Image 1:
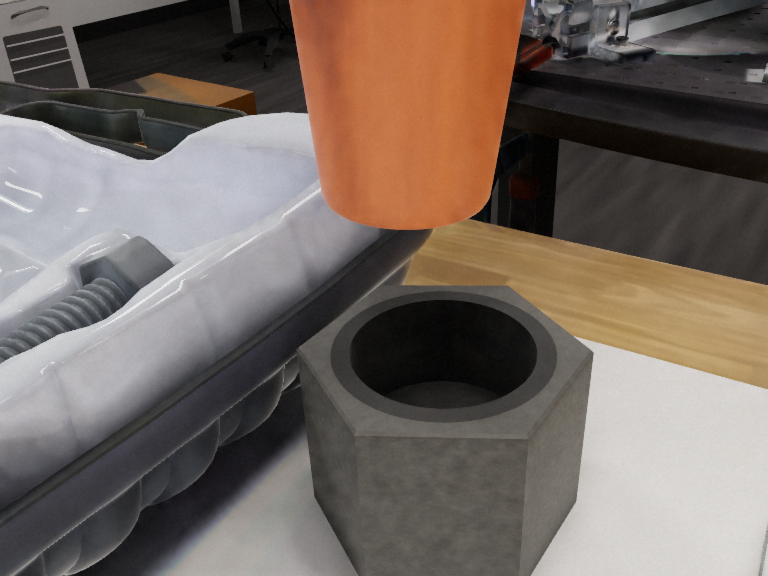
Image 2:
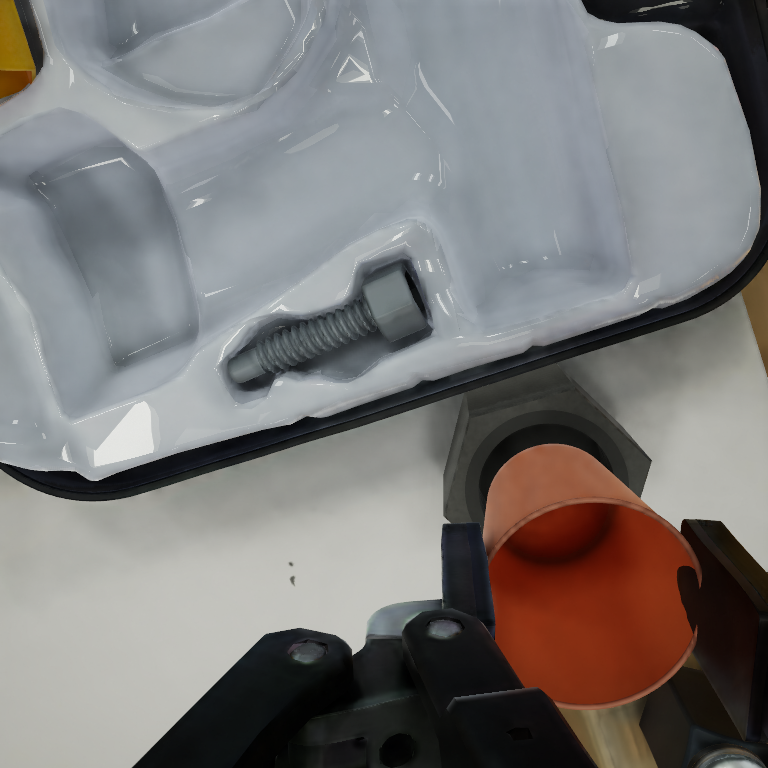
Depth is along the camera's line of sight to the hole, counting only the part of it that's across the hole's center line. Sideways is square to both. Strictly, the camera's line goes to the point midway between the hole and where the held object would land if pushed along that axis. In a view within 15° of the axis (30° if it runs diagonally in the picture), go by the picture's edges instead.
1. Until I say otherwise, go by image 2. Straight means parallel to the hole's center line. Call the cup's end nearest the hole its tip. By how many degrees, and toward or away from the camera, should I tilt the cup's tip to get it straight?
2.4 degrees, away from the camera.

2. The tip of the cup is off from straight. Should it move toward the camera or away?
away

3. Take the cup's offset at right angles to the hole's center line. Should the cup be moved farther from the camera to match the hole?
Yes

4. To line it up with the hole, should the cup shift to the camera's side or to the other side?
the other side

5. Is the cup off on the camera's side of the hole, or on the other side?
the camera's side
